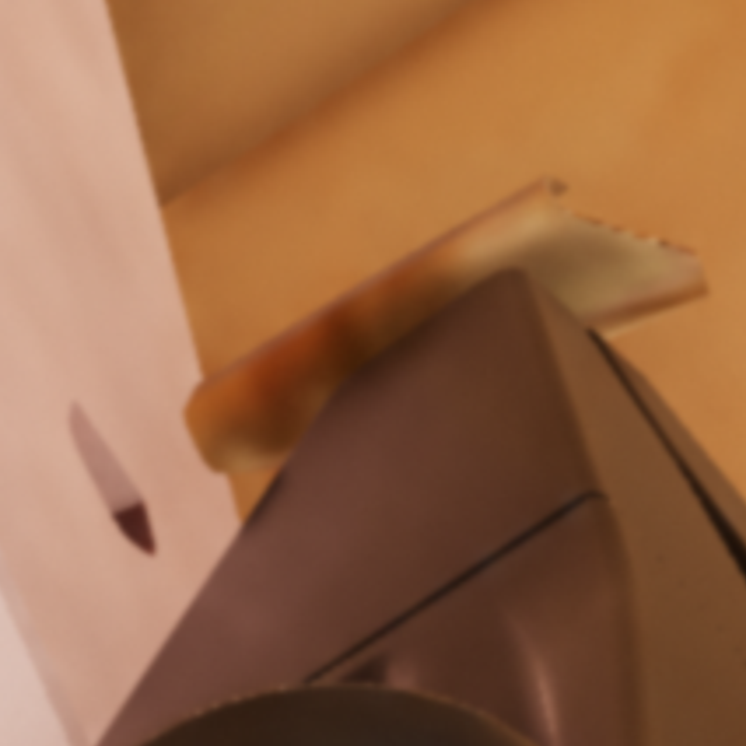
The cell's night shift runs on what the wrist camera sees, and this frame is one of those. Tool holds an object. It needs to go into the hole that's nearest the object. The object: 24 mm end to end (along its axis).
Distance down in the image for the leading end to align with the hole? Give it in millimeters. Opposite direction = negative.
0.8
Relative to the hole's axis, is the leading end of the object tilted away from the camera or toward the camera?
away
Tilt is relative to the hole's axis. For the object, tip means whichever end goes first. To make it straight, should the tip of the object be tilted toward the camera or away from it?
The tip should be tilted 6° toward the camera.
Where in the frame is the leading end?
[197, 433]
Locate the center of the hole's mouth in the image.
[112, 486]
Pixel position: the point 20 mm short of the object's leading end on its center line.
[605, 263]
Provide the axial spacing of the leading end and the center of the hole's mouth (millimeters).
4.4 mm
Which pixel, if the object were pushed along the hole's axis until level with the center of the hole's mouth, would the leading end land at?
[106, 470]
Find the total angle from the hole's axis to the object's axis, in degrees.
6 degrees
